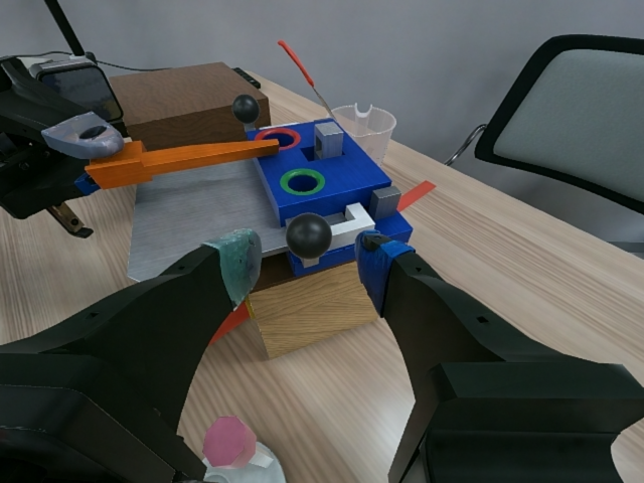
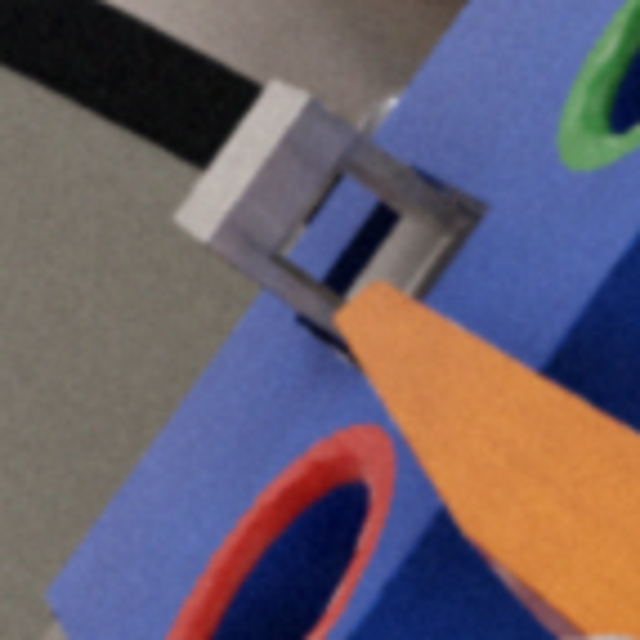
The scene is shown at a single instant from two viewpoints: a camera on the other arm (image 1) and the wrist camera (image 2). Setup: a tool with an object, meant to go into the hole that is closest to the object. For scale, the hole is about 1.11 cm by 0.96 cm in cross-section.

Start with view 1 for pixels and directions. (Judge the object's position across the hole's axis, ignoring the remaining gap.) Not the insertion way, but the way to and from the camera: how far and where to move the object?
3 mm closer to the camera

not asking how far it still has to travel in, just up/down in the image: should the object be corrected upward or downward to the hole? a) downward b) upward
a

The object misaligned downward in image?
No
